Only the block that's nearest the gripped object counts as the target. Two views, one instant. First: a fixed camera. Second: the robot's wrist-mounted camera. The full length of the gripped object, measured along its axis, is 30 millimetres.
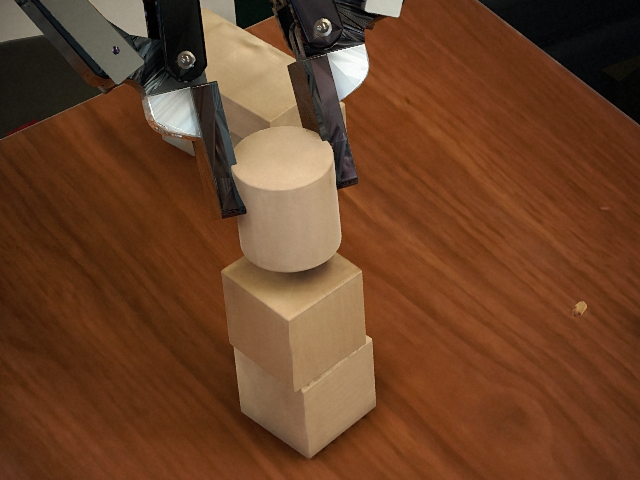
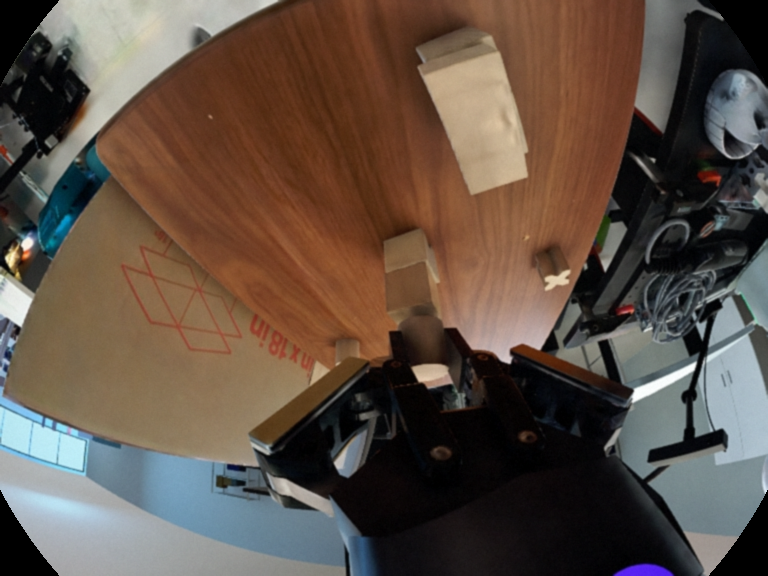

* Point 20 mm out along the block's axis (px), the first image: (286, 217)
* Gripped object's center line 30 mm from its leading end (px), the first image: (281, 156)
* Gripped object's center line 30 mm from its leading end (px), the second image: (425, 373)
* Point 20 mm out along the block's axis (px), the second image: (419, 346)
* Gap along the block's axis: 8.3 mm
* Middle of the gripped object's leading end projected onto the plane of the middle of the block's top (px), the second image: (418, 315)

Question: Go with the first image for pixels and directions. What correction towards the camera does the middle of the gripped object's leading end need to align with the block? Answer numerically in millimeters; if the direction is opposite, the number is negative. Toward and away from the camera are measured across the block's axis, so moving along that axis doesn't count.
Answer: +3.1

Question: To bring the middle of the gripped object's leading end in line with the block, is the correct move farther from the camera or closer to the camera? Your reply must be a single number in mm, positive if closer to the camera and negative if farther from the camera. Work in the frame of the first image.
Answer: +3.1
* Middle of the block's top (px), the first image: (291, 269)

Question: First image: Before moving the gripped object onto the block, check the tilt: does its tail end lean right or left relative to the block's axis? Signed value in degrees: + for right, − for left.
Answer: -1

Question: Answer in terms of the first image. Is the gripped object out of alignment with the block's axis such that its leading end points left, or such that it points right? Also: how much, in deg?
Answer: Right, 1°
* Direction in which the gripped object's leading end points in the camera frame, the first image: [0.07, 0.77, 0.64]
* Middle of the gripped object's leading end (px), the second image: (420, 327)

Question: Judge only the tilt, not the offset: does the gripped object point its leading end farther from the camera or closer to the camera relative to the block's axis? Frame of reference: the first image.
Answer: Closer

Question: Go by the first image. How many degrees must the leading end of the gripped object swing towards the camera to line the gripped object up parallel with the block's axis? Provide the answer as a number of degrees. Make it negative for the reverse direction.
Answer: -3
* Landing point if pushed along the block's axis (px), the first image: (292, 262)
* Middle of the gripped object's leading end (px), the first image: (291, 240)

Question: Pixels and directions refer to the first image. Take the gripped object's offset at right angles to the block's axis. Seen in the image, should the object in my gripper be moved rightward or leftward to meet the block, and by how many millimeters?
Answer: Leftward, 0.6 mm

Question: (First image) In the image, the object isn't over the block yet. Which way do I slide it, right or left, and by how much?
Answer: Left, 0.6 mm
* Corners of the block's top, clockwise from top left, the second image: (385, 312), (431, 301), (443, 321), (402, 331)
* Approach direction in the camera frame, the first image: [0.05, 0.74, 0.67]
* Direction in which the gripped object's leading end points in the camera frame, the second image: [-0.05, -0.80, 0.60]
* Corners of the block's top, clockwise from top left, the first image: (218, 269), (294, 220), (364, 269), (287, 320)
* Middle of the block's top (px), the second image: (415, 317)
